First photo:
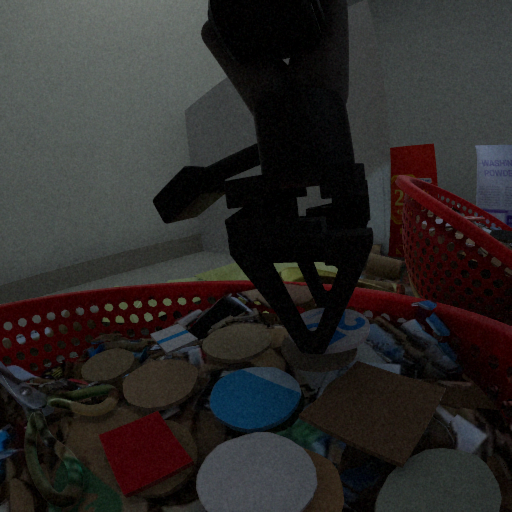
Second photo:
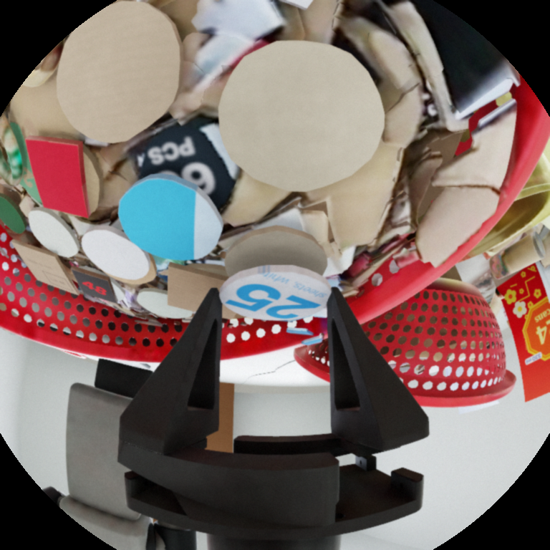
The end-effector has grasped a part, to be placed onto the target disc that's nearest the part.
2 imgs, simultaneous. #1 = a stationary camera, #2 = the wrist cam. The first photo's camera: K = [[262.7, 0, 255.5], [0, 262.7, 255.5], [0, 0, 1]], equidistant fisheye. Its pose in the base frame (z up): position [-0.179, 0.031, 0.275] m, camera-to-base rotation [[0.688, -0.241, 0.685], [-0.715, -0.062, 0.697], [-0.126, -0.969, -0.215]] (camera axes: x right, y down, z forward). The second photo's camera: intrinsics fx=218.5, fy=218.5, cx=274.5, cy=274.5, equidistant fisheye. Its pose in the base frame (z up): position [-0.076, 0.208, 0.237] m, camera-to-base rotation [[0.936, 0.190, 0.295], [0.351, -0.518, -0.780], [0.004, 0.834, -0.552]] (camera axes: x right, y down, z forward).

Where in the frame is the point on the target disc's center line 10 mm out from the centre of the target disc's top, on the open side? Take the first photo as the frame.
[319, 332]

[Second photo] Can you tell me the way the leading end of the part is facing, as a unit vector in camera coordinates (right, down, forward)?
[-0.01, -0.84, 0.54]

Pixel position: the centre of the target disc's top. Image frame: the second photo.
[275, 268]

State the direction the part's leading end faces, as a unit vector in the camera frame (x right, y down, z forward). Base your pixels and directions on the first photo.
[0.11, 0.97, 0.22]

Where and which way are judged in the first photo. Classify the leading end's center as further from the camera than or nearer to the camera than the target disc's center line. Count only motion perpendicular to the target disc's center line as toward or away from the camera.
Nearer

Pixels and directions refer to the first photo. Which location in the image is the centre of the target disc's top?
[319, 344]

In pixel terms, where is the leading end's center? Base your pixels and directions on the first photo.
[328, 329]

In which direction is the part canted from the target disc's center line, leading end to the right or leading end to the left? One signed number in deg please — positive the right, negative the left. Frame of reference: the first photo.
-1

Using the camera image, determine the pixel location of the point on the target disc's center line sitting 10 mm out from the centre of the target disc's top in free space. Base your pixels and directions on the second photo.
[275, 284]

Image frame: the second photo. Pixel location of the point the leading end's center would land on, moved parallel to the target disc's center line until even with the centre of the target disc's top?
[275, 275]

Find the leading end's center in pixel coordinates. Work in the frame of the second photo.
[275, 295]

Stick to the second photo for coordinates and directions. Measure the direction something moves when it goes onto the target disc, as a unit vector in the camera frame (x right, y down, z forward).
[0.00, -0.83, 0.55]

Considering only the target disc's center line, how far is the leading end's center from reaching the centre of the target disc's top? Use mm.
12.6 mm

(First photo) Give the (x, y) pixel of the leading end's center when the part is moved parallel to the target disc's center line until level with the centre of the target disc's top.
[328, 345]

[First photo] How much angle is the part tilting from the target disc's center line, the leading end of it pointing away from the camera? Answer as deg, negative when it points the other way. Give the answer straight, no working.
0
